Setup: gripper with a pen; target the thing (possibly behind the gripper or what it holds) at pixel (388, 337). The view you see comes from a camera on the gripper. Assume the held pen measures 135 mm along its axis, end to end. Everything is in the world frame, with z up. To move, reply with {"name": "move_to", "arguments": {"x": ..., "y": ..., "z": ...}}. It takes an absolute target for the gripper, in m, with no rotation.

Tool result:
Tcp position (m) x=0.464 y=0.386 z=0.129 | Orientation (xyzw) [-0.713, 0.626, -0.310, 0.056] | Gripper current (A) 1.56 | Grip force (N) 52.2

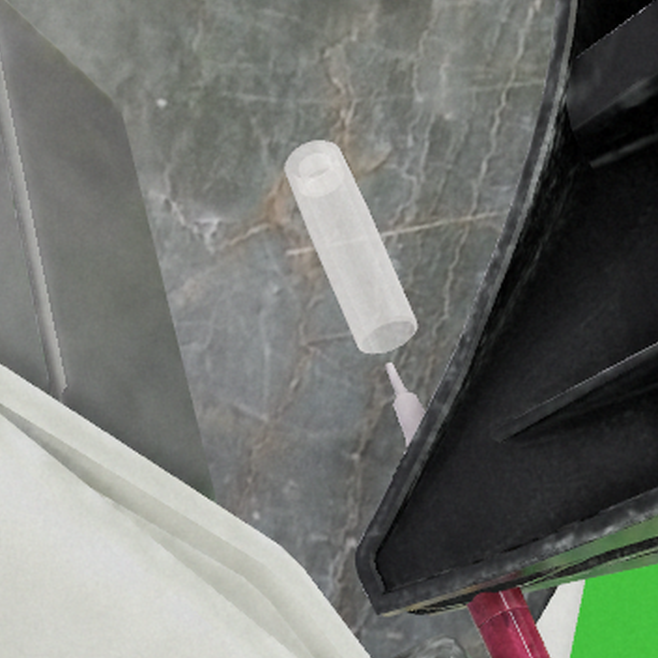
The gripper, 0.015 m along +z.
{"name": "move_to", "arguments": {"x": 0.464, "y": 0.386, "z": 0.144}}
